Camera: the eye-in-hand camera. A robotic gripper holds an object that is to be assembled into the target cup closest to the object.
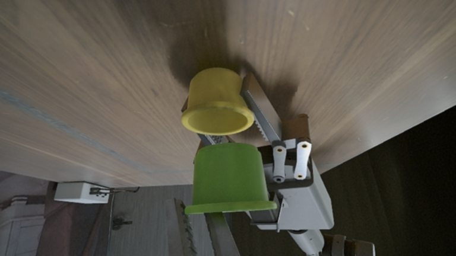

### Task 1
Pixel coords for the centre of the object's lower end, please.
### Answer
[227, 151]
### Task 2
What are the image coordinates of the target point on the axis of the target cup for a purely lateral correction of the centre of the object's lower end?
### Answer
[218, 161]
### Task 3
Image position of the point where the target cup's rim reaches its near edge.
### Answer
[216, 109]
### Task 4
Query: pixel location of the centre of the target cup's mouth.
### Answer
[217, 122]
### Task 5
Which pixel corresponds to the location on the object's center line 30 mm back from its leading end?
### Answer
[230, 203]
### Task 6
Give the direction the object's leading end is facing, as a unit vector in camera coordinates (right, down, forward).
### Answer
[-0.06, -0.93, 0.36]
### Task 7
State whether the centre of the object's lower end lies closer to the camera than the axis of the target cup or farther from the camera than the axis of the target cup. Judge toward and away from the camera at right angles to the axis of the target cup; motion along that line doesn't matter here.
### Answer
Closer
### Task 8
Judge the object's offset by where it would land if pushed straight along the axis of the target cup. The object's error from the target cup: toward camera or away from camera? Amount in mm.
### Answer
Toward camera, 25 mm.
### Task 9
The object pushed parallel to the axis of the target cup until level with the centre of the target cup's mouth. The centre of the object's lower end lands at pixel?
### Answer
[225, 107]
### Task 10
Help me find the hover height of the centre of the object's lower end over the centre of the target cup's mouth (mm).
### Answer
30 mm
